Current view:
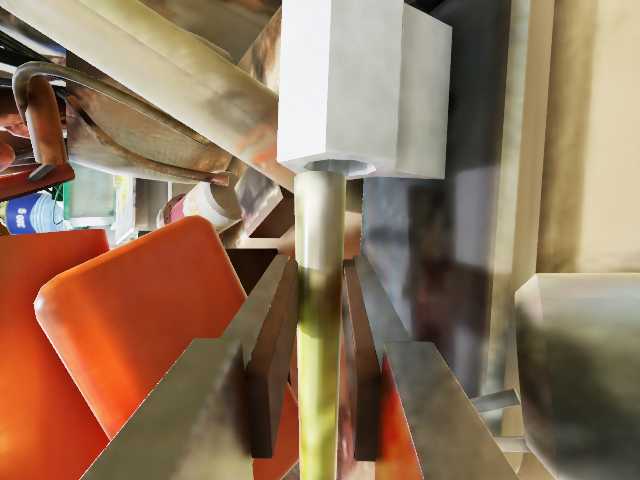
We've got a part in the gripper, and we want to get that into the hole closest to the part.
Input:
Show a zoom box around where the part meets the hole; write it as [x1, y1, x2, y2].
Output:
[150, 60, 480, 390]
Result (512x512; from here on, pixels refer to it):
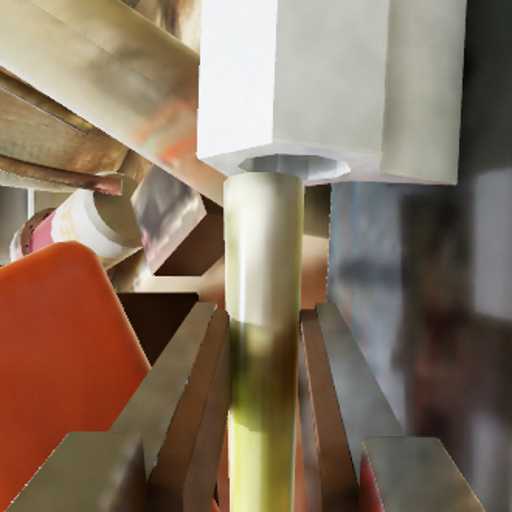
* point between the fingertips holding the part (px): (265,345)
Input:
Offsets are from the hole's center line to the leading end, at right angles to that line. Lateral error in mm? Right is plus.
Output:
-5.2 mm
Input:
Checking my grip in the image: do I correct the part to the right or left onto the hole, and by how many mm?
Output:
Right, 5.2 mm
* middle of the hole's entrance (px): (294,168)
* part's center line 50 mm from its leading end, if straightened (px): (252,460)
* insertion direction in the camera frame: [0.04, -1.00, -0.03]
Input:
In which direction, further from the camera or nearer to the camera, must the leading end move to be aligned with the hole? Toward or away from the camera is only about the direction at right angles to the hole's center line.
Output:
nearer
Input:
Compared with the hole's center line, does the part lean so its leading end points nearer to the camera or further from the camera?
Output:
further
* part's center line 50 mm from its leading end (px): (261,466)
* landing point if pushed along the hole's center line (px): (264,170)
